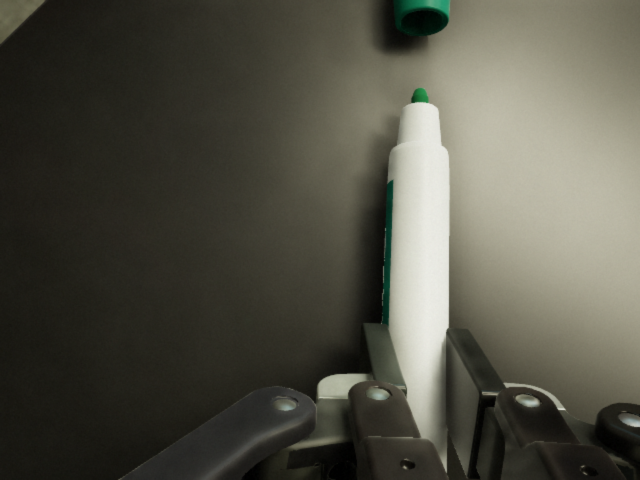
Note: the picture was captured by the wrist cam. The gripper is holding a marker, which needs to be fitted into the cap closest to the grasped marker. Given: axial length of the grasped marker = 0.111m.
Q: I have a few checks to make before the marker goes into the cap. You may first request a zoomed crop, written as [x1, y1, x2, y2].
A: [240, 0, 560, 320]
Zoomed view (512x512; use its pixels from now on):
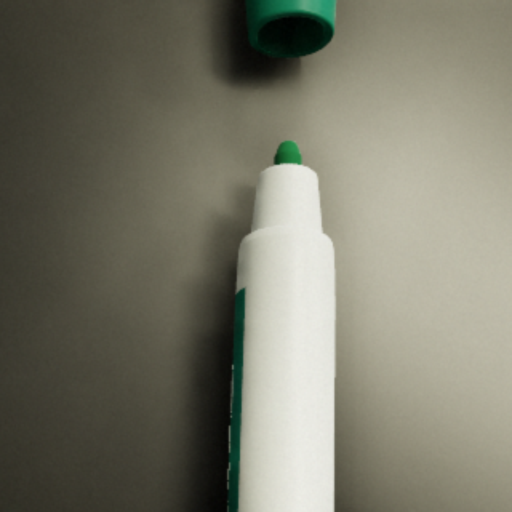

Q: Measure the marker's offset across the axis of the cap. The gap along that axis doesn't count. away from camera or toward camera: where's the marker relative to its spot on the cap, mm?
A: toward camera, 1.5 mm

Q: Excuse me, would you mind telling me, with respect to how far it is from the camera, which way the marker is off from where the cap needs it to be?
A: Too near the camera

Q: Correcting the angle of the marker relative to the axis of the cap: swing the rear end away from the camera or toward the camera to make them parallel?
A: Away

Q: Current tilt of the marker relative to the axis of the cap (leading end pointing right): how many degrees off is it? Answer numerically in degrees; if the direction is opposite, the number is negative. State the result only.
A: -0.3

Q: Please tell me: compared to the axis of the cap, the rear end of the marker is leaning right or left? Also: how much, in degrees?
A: 0.3° right

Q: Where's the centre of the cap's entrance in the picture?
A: [290, 36]

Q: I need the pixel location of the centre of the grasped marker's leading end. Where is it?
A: [288, 143]

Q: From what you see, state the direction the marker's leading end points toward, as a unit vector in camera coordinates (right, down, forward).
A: [0.06, -0.96, 0.27]

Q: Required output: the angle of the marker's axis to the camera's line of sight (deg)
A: 60.3

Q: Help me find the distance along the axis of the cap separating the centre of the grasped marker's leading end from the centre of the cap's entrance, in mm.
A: 23.9

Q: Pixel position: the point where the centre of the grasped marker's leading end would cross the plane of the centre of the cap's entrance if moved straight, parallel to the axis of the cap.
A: [291, 32]

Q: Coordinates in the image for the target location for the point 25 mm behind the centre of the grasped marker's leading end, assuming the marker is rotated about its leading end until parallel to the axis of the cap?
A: [284, 267]
